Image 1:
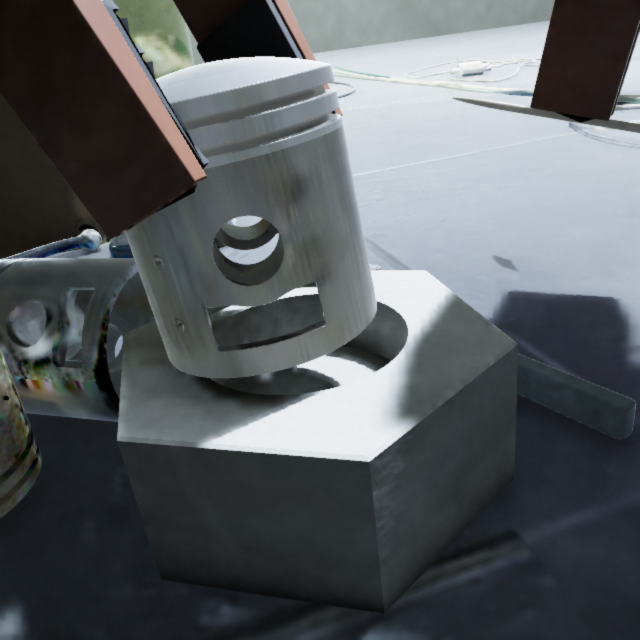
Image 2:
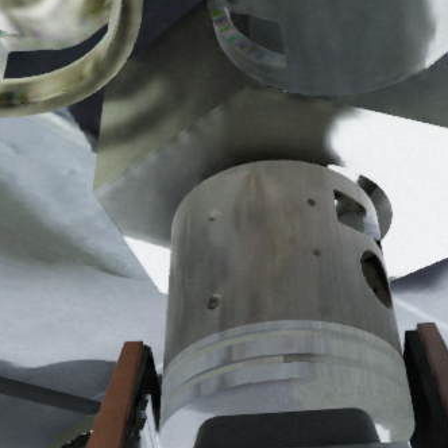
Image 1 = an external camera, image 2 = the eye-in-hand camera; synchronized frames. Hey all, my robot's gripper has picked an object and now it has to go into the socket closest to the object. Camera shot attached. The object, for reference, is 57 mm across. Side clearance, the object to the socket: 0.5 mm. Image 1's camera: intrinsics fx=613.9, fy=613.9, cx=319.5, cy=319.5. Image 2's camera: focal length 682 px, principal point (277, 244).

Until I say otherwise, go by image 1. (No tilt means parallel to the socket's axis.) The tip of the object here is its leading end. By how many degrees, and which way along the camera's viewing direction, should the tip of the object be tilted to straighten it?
3° away from the camera
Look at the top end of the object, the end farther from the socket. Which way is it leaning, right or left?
Left
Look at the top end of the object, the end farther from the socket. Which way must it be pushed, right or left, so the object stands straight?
Right
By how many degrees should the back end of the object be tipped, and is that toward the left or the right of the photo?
5°, toward the right.
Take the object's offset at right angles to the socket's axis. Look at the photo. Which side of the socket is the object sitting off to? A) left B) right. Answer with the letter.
A
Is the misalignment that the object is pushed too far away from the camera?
No
